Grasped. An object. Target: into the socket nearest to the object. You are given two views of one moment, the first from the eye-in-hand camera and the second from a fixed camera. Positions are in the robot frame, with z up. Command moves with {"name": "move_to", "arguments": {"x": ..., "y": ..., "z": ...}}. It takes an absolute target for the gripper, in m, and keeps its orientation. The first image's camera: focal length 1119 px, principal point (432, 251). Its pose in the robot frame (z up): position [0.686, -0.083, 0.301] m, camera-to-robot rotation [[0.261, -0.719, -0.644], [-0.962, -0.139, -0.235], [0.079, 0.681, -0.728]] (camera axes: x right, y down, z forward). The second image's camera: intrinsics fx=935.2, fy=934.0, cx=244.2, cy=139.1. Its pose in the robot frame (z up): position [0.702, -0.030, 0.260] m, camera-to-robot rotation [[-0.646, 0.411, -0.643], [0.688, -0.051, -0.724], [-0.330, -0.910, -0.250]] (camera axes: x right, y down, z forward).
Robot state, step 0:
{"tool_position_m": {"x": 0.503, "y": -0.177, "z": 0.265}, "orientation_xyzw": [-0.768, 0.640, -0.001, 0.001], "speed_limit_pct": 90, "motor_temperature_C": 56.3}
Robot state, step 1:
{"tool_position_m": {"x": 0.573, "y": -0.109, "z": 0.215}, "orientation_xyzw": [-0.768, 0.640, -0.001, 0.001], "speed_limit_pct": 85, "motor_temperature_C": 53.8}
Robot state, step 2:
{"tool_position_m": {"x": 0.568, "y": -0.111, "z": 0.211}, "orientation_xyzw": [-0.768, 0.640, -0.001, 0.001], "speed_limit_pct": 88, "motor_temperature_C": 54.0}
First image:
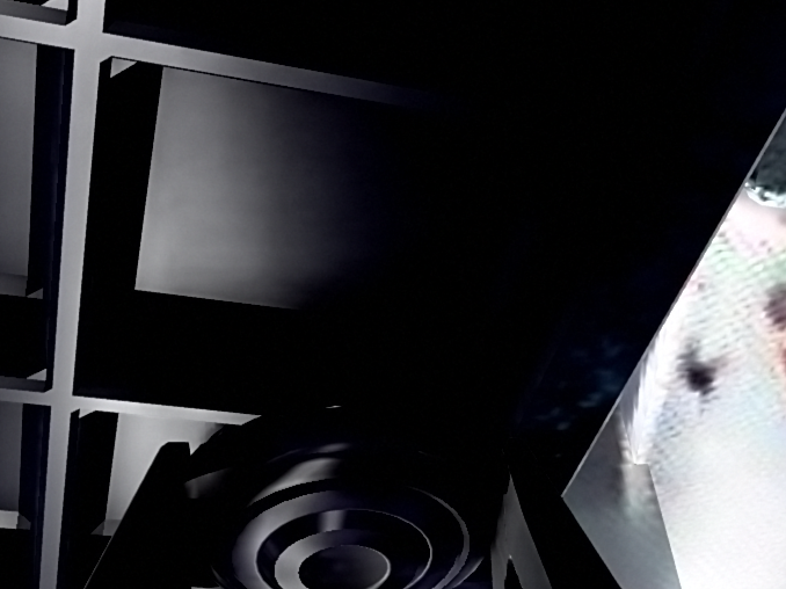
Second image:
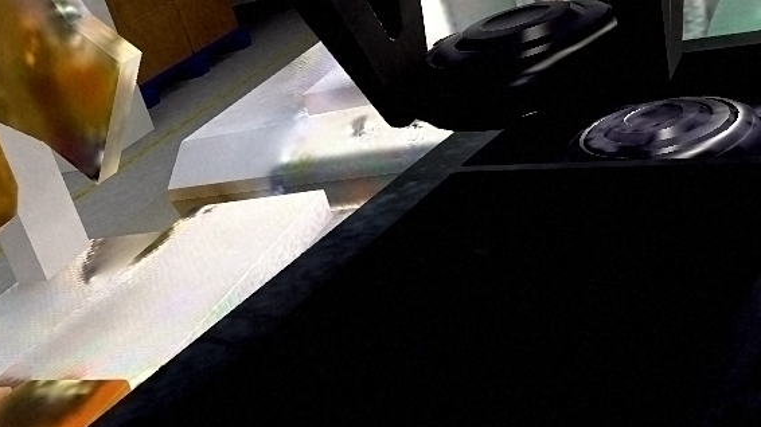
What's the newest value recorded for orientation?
[-0.768, 0.640, -0.001, 0.001]

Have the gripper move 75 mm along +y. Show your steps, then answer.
Now at {"x": 0.568, "y": -0.111, "z": 0.211}
Move by {"x": 0.000, "y": 0.075, "z": 0.000}
x: 0.568 + 0.000 = 0.568
y: -0.111 + 0.075 = -0.036
z: 0.211 + 0.000 = 0.211
Answer: {"name": "move_to", "arguments": {"x": 0.568, "y": -0.036, "z": 0.211}}

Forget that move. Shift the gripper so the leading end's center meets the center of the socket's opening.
{"name": "move_to", "arguments": {"x": 0.585, "y": -0.108, "z": 0.190}}
